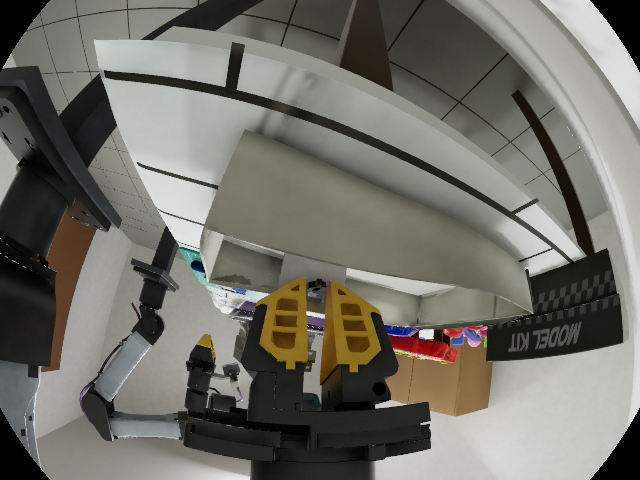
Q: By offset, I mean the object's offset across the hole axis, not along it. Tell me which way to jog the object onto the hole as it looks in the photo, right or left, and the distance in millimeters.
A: Right, 3.4 millimeters
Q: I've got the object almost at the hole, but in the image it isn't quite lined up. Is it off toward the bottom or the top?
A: top
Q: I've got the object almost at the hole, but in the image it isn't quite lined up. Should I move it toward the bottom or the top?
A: bottom
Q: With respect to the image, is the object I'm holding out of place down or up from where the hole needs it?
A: up
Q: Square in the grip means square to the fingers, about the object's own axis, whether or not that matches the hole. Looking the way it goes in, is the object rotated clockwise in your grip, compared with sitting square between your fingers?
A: No
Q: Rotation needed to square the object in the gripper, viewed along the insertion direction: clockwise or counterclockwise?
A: Clockwise
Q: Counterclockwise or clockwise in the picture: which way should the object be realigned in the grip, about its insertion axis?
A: clockwise
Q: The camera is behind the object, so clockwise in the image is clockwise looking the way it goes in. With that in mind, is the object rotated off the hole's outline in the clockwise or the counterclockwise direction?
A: It's rotated off in the counterclockwise direction.
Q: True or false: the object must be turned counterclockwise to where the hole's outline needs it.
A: False
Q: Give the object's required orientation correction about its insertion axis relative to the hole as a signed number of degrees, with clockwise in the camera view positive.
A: 13°
